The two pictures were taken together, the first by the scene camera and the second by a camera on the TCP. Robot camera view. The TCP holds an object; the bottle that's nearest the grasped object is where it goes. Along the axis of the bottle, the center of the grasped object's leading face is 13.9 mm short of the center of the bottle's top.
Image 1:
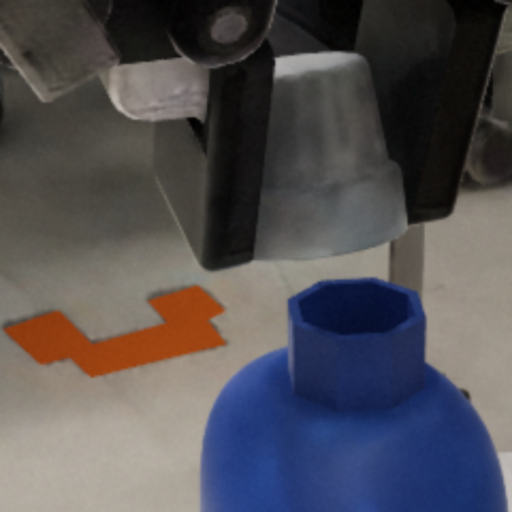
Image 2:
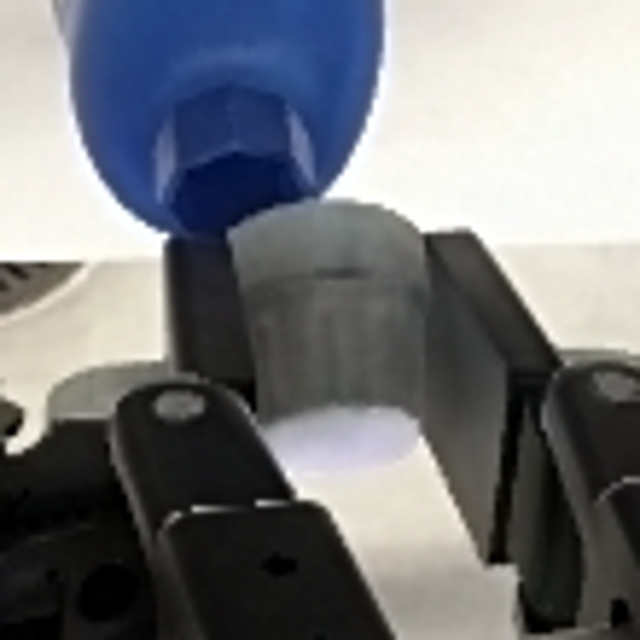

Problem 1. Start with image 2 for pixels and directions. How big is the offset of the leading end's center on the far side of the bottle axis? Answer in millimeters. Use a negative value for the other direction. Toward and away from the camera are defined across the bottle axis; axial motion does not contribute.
-3.3

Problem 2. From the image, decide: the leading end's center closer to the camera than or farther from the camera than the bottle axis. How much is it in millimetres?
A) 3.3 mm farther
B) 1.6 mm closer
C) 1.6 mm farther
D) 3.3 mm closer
D

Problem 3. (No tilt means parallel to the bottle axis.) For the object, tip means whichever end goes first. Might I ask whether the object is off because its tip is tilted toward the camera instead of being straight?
Yes

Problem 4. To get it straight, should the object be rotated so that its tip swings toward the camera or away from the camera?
Away from the camera
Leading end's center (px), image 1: (315, 239)
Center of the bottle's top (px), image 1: (356, 307)
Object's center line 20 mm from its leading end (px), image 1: (295, 90)
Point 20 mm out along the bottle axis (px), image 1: (357, 174)
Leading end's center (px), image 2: (318, 255)
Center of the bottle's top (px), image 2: (236, 202)
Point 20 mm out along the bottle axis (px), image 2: (246, 322)
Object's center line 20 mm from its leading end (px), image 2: (334, 415)
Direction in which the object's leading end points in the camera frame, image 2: [-0.01, -0.83, 0.56]
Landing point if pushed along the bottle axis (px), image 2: (307, 174)
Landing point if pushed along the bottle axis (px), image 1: (315, 332)

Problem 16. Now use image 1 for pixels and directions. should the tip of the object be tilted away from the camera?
yes

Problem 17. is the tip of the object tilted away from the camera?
no

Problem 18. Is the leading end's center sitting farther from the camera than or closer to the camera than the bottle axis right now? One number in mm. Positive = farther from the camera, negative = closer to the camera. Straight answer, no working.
-7.6
